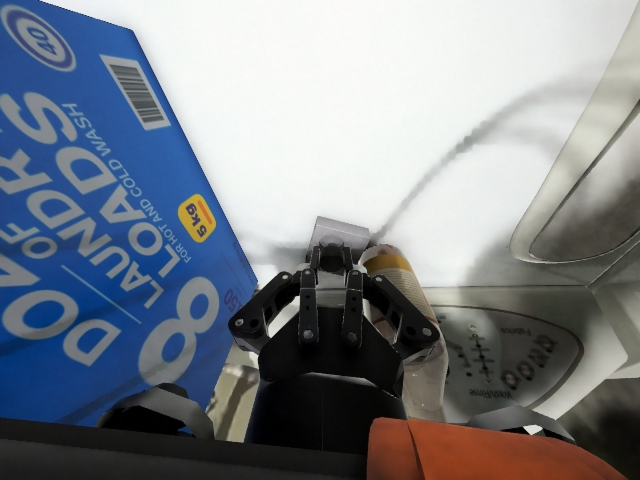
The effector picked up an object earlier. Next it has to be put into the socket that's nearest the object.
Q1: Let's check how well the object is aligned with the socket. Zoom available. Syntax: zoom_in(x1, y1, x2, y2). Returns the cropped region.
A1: zoom_in(270, 200, 370, 300)
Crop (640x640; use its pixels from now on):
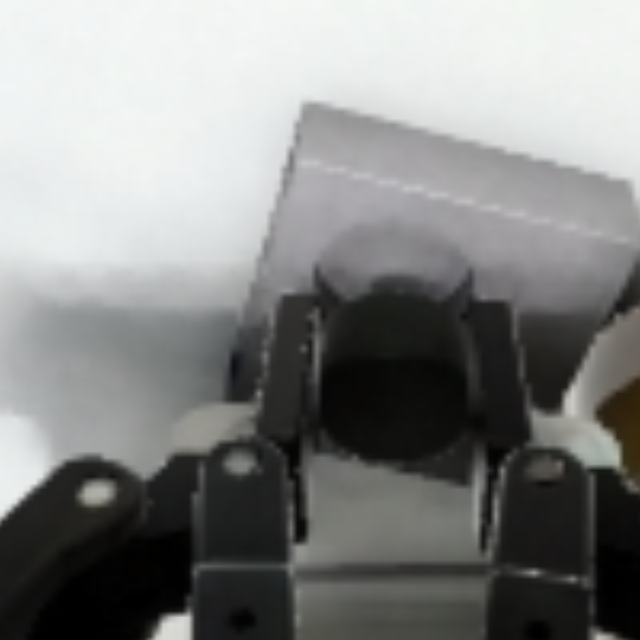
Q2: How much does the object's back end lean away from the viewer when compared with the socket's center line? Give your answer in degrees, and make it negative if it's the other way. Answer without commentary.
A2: +2
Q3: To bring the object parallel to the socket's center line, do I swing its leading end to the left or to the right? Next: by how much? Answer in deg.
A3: 0°
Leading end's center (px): x=393, y=351
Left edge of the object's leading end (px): x=311, y=349
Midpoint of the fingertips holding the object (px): x=394, y=338
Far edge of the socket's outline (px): x=391, y=344
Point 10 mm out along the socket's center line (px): x=391, y=319
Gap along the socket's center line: 16.2 mm
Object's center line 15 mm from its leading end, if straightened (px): x=391, y=411
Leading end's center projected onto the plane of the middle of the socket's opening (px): x=394, y=293
